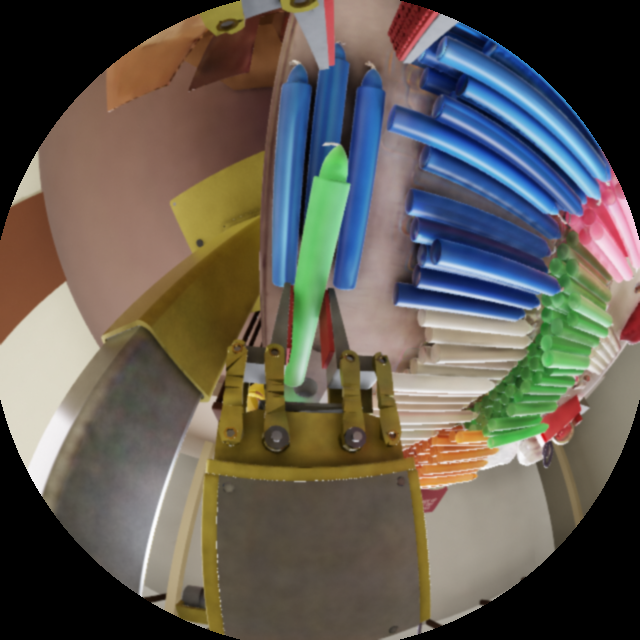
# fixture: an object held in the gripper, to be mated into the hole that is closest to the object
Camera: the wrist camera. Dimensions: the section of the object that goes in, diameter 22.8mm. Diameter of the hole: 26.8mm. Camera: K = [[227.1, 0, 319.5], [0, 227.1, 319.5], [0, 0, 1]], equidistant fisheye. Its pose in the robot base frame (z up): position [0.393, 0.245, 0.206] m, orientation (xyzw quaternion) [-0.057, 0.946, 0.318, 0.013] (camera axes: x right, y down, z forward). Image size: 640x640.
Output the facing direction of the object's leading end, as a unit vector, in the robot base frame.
[0.09, 1.00, 0.03]
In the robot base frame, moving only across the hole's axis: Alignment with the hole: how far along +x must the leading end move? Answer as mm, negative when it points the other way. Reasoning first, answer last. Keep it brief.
Move right ≈ 13.7 mm, along [-1.00, 0.00, -0.08]
Move to the far side ≈ 1.7 mm, along [0.08, 0.00, -1.00]
x: 13.7 × -1.0 + 1.7 × 0.08 = -13.6 mm
=> -13.6
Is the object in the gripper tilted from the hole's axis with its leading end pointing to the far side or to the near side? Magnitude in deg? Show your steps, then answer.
If it were straight, the object would be seen about 38° from end-on
It's seen about 39° from end-on
Its rear end leans 39 - 38 = 1° to the far side, so its leading end points to the near side
=> 1° to the near side
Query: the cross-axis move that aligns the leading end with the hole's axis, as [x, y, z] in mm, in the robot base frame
[-13.5, 0.0, -2.7]
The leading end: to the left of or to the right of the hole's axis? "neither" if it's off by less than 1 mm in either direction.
Left
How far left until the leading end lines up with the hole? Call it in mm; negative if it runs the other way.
-13.7
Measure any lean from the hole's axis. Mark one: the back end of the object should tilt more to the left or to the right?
left
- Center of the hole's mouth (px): (305, 387)
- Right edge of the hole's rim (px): (318, 387)
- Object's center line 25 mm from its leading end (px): (295, 361)
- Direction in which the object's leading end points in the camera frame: [-0.19, 0.80, 0.57]
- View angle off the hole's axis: 36°
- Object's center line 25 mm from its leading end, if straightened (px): (293, 362)
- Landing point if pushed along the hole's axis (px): (292, 387)
